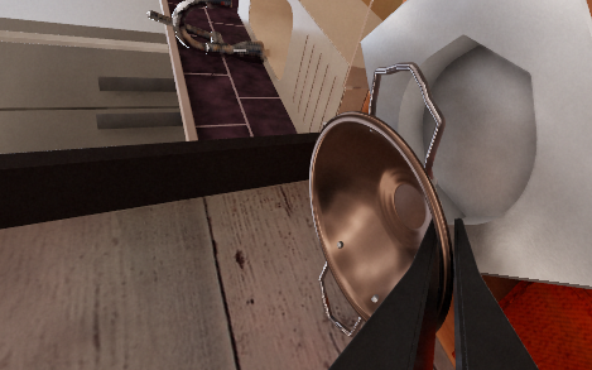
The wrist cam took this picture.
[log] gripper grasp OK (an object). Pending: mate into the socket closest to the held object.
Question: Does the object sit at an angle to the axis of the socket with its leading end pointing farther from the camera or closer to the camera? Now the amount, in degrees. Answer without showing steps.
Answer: 0.6° farther
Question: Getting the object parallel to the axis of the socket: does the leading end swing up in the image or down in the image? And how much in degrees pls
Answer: 5.3° down
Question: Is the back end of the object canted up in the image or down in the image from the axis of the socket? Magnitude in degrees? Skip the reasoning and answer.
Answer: 5.3° down
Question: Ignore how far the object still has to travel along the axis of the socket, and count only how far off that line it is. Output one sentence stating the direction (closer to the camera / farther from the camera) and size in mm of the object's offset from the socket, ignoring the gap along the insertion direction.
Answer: The object is 23.7 mm farther from the camera.
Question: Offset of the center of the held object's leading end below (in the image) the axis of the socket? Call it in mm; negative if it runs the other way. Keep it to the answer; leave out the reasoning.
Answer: +29.8
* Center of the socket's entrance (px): (453, 135)
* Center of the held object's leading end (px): (410, 205)
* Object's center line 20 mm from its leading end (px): (378, 218)
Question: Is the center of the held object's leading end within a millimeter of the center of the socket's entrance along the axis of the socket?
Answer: No
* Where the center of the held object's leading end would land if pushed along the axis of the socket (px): (432, 200)
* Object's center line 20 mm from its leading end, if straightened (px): (377, 214)
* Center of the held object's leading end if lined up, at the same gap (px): (430, 138)
